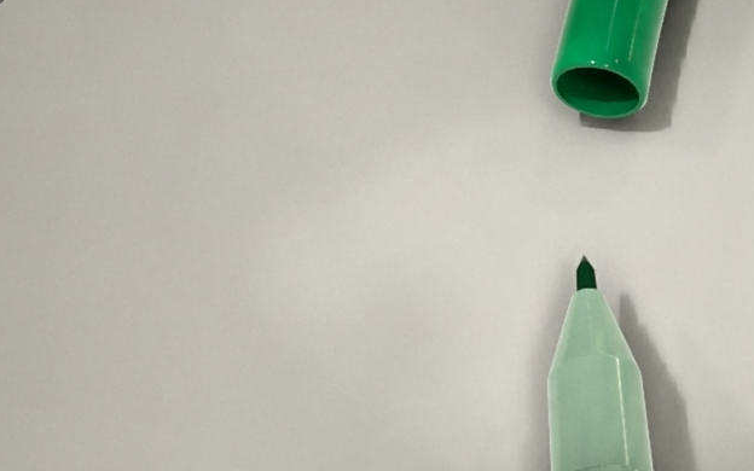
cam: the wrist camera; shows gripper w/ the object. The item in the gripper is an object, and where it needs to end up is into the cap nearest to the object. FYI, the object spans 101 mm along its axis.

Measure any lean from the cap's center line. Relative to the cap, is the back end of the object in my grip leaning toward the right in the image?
Yes
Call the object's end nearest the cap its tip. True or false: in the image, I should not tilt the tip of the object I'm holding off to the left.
True
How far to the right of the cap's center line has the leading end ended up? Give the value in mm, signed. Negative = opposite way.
2.1
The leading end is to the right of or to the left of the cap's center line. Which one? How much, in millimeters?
right, 2.1 mm
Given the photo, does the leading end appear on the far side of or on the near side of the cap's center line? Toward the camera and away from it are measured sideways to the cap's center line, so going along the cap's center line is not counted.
near side
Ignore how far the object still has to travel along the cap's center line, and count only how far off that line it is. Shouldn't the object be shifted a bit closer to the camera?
No
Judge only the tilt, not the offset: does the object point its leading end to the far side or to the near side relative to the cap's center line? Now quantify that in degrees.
far side, 14.8°
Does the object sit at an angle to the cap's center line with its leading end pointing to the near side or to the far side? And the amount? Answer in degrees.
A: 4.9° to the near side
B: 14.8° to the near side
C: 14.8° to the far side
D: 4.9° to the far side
C
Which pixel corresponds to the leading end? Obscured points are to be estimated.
(583, 254)
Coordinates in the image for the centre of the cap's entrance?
(597, 92)
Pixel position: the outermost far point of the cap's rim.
(593, 113)
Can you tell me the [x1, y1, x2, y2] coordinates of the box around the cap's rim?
[556, 67, 639, 115]
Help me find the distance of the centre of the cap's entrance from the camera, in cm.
12.2 cm
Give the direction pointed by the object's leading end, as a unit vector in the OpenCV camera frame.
[-0.06, -0.81, 0.59]
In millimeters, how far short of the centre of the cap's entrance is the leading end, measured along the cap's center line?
20.9 mm
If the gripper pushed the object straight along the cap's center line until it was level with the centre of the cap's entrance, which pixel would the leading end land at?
(622, 71)
